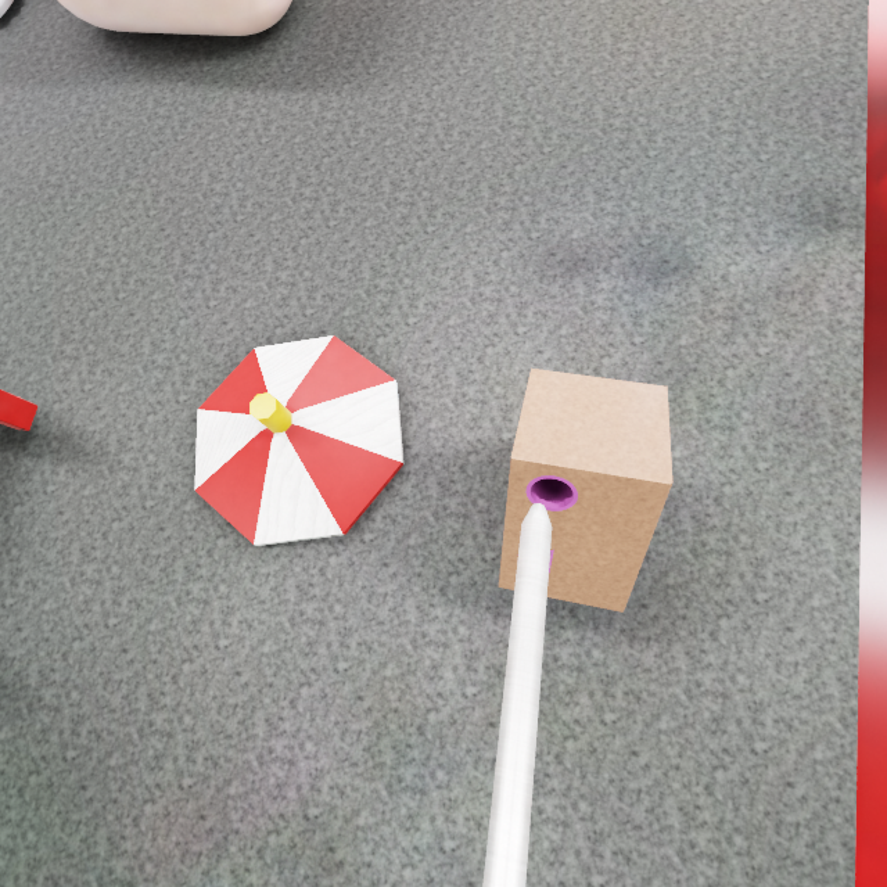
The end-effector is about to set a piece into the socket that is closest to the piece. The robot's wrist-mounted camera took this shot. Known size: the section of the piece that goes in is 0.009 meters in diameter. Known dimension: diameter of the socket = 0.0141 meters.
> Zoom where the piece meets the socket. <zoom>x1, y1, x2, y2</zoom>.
<zoom>400, 350, 650, 600</zoom>
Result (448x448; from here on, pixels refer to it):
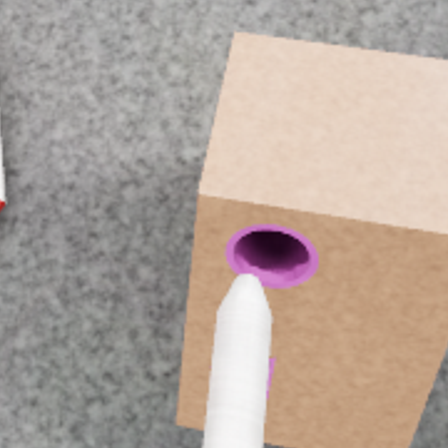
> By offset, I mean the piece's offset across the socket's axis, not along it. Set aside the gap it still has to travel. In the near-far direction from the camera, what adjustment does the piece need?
Move it farther from the camera.
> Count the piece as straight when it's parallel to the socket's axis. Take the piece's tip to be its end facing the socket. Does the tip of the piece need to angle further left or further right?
Further right
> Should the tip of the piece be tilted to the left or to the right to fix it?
The tip should be tilted to the right.
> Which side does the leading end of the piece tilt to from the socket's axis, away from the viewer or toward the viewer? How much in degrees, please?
11.2° toward
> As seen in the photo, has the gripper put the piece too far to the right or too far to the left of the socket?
It has put it too far to the left.
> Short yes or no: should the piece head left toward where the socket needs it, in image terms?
No
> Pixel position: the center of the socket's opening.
(271, 257)
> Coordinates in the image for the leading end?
(247, 279)
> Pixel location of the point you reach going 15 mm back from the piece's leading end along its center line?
(240, 359)
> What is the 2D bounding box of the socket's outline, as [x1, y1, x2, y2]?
[233, 229, 310, 283]
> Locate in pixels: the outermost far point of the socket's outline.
(267, 282)
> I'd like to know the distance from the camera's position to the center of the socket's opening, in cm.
19.6 cm
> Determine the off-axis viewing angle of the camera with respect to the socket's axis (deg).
47.2
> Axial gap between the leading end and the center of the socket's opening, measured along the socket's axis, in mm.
13.0 mm
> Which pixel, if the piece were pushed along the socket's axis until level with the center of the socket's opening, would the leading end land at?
(256, 225)
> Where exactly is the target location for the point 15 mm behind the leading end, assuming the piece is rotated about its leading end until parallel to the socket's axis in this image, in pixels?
(236, 348)
